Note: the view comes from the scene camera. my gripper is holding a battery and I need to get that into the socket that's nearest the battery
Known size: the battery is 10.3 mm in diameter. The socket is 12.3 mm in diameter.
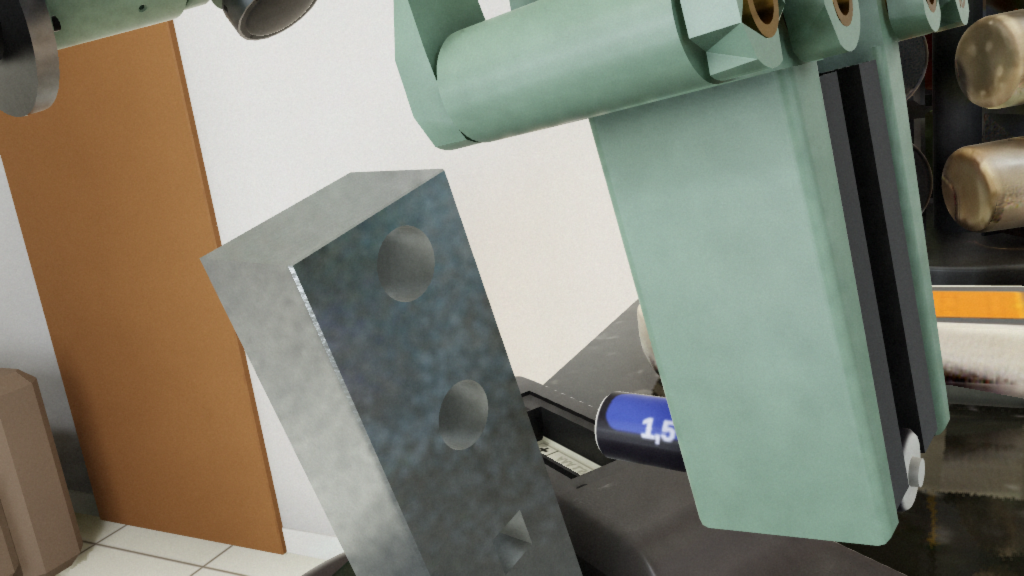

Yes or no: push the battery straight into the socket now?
No. Swing the battery's rear end 2° toward the bottom of the picture and 3° toward the viewer, pivoting on its leading end. Move the battery 3.5 mm toward the bottom of the picture and 1.5 mm toward the viewer. Then guide it straight in.
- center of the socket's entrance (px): (464, 414)
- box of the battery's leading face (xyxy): [591, 390, 625, 457]
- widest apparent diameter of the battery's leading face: 67 px
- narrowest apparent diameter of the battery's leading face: 34 px
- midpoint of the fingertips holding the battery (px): (827, 448)
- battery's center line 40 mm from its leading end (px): (883, 466)
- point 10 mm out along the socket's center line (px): (507, 424)
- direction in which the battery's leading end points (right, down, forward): [-0.79, -0.04, 0.61]
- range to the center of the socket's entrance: 15.0 cm
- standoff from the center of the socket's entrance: 28.8 mm
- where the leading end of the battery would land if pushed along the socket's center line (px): (474, 396)
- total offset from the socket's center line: 3.8 mm
